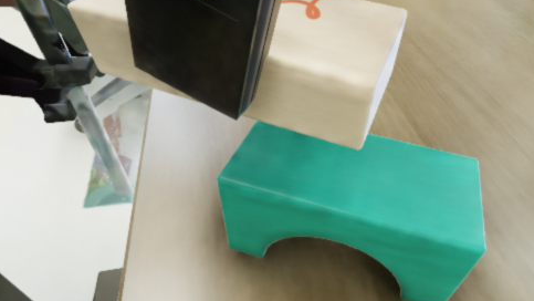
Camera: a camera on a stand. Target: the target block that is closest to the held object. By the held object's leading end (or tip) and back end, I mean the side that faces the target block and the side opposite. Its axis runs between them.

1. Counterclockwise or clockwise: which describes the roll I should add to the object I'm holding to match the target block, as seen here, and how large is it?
Counterclockwise, 4°.
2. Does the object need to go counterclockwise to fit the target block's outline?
Yes
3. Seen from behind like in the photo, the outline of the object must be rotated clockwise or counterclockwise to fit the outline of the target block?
counterclockwise
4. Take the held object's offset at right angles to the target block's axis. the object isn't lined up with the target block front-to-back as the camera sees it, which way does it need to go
forward, toward the camera
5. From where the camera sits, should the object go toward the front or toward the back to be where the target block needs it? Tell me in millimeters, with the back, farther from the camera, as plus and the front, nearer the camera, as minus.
-12 mm
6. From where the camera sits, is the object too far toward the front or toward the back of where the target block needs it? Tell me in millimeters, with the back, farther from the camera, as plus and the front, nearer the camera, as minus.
+12 mm
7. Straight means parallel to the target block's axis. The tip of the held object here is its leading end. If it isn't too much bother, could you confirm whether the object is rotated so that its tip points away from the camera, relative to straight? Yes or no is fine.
Yes
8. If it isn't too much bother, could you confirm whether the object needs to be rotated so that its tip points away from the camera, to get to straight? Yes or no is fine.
No
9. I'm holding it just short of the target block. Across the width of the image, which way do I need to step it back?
To the right.
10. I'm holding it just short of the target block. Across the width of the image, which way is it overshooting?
To the left.
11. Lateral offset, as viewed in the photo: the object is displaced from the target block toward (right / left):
Left
